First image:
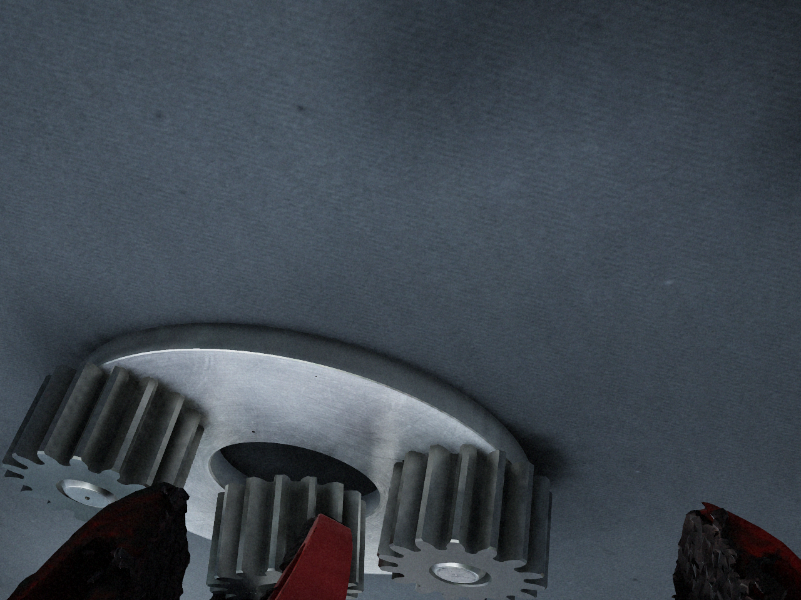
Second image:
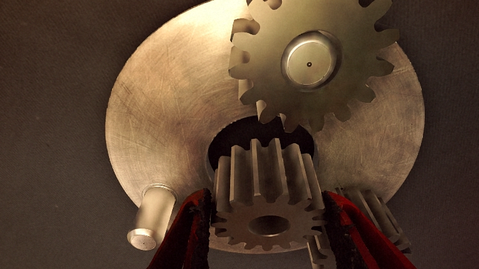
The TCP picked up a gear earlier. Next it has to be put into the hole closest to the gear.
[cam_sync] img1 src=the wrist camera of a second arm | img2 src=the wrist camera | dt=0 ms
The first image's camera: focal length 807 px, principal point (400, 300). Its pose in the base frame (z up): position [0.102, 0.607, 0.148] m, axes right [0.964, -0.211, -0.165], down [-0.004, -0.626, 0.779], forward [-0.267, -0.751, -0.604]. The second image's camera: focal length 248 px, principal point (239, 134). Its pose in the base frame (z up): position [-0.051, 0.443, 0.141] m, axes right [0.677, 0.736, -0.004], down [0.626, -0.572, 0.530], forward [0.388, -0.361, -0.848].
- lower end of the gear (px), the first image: (292, 500)
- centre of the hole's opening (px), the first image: (294, 485)
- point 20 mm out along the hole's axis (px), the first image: (277, 551)
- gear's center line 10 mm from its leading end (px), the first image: (289, 534)
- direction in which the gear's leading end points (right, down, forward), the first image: [0.00, -0.84, 0.54]
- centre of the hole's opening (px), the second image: (261, 164)
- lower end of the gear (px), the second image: (263, 172)
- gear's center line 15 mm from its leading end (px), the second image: (266, 202)
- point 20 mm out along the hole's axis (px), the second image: (265, 197)
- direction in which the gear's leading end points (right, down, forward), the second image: [0.00, -0.68, 0.74]
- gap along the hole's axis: 4.6 mm
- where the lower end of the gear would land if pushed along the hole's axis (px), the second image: (263, 165)
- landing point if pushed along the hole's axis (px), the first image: (296, 485)
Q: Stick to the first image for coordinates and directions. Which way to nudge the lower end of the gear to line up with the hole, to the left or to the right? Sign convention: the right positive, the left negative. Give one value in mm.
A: -0.5
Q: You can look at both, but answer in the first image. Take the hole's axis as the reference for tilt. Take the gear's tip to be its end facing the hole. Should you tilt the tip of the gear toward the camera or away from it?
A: away
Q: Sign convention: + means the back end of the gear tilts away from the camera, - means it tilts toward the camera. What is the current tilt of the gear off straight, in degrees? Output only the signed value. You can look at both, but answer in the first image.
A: +3
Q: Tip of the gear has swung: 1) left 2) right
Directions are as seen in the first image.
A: 1
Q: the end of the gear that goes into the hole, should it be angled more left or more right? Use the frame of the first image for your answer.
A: right
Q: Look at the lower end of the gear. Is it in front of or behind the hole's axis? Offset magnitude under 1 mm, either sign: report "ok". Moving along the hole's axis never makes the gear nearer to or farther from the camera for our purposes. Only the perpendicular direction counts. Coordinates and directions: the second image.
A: ok
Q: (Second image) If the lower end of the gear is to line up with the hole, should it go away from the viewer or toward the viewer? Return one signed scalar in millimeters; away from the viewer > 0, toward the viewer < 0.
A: -0.4
